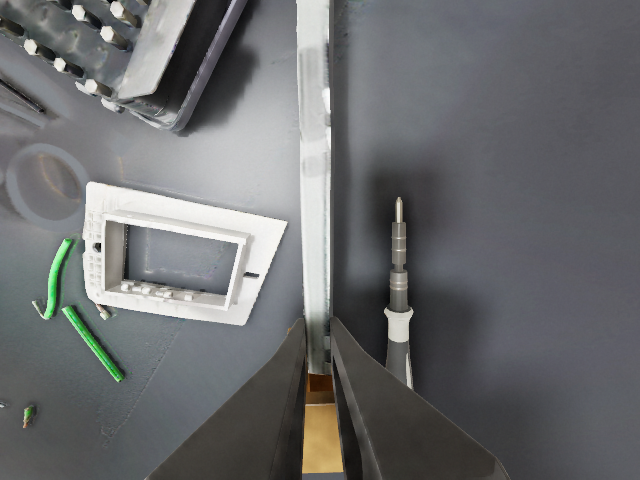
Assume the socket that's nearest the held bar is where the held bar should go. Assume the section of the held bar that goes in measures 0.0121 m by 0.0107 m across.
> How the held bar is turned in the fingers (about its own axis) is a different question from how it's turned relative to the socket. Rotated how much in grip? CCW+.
-11°

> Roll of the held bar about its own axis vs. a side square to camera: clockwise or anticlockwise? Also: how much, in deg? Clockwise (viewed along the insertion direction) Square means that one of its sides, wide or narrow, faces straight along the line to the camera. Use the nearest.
clockwise, 10°

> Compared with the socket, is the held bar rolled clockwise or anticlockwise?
clockwise

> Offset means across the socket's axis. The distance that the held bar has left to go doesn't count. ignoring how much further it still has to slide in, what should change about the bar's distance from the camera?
make it closer

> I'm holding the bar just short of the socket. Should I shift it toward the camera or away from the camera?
I should shift it toward the camera.

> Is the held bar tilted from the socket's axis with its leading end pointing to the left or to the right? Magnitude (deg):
left, 1°
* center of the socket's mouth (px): (321, 379)
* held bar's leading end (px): (321, 366)
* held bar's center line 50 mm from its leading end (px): (318, 259)
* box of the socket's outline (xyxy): [306, 368, 337, 391]
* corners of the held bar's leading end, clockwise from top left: (312, 357), (334, 359), (331, 377), (307, 375)
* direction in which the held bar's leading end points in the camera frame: [0.02, 0.98, 0.20]
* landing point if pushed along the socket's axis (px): (321, 372)
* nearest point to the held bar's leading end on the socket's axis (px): (321, 373)
